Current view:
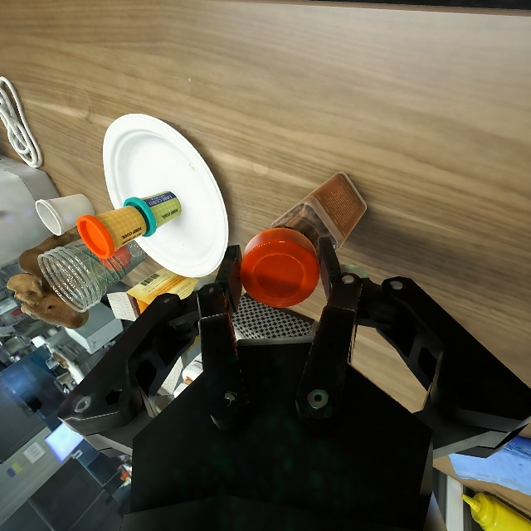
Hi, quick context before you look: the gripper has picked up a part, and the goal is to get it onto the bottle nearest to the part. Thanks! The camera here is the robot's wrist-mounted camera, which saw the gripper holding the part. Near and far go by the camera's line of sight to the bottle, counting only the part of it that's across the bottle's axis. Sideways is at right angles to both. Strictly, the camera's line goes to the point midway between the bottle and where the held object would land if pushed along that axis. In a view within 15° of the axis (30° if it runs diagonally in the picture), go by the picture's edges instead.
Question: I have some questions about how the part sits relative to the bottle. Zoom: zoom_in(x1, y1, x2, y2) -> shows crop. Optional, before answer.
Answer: zoom_in(200, 160, 340, 300)
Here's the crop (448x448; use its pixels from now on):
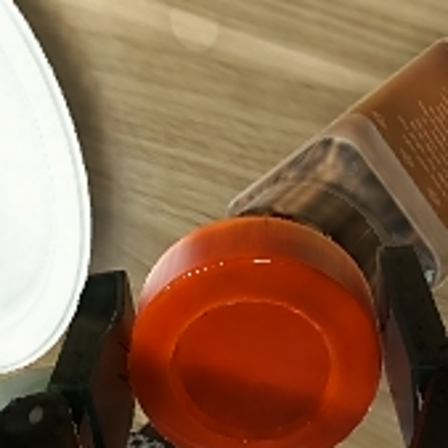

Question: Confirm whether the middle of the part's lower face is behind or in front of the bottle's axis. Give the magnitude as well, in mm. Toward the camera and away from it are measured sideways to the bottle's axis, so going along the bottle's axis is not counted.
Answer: In front, 5.8 mm

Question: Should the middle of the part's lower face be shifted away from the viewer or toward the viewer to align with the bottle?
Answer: Away

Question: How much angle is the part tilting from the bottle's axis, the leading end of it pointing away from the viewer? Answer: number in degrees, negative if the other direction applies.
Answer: 19

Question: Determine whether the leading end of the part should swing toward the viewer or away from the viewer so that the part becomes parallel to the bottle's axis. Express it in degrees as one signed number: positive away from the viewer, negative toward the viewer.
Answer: -19

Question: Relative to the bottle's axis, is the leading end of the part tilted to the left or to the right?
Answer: Left

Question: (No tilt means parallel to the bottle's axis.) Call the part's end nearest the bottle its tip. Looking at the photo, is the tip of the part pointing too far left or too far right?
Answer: It's pointing too far left.

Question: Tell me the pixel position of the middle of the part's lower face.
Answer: [255, 326]

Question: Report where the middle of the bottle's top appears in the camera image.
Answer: [285, 288]

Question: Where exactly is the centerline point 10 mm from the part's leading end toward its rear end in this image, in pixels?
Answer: [254, 354]

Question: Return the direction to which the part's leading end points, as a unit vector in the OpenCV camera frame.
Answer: [0.07, -0.50, 0.87]

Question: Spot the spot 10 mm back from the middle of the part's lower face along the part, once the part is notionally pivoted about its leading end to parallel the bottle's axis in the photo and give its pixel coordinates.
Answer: [229, 353]

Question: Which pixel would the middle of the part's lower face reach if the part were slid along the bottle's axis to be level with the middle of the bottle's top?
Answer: [304, 276]
